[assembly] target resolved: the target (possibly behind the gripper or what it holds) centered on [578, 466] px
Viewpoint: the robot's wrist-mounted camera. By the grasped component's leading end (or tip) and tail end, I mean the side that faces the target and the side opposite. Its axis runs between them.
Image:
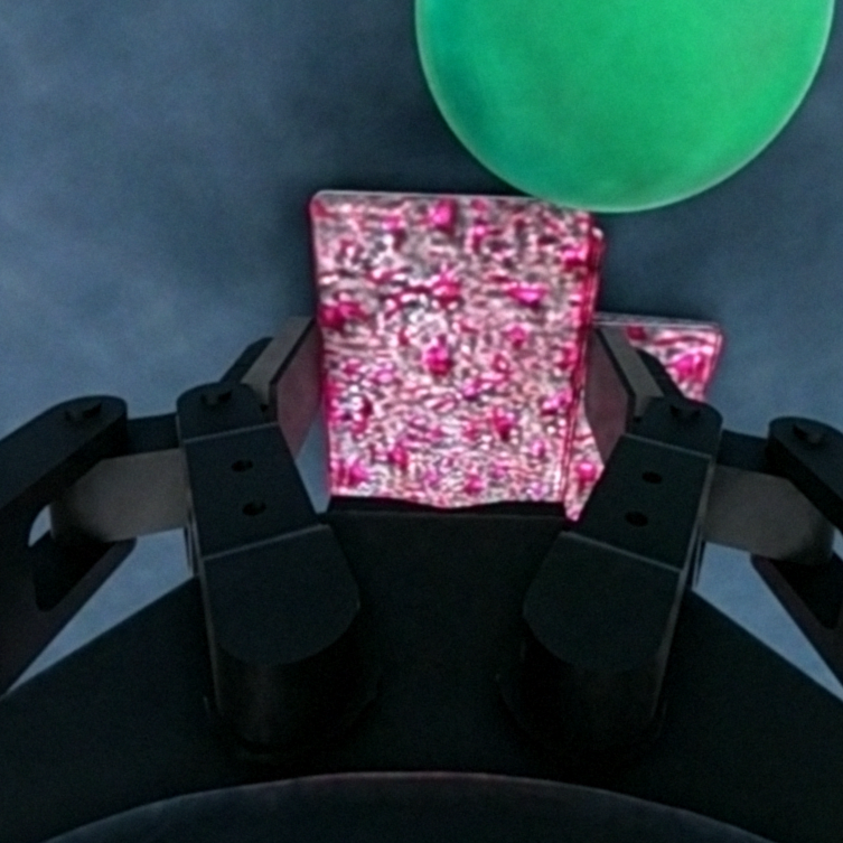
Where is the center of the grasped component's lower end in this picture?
x=459, y=383

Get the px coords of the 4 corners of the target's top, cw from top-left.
x=477, y=318, x=724, y=327, x=659, y=583, x=458, y=579

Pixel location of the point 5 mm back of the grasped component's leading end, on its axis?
x=459, y=396

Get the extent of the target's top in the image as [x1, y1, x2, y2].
[458, 318, 724, 583]

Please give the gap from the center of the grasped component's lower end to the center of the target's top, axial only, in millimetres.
2 mm

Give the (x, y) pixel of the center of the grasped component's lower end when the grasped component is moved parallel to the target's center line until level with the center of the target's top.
x=459, y=378

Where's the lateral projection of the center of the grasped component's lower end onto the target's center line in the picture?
x=579, y=470

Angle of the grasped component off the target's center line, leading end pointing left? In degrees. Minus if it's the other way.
-1

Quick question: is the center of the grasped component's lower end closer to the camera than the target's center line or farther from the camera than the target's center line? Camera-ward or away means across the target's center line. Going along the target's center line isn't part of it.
closer

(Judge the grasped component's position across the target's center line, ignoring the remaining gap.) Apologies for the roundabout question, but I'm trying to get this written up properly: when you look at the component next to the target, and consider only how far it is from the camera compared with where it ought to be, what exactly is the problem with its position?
It's too close to the camera

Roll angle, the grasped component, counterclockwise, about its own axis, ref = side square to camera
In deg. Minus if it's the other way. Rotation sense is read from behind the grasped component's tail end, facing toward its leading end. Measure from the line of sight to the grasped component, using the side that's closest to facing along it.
-1

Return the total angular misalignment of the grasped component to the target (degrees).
1°
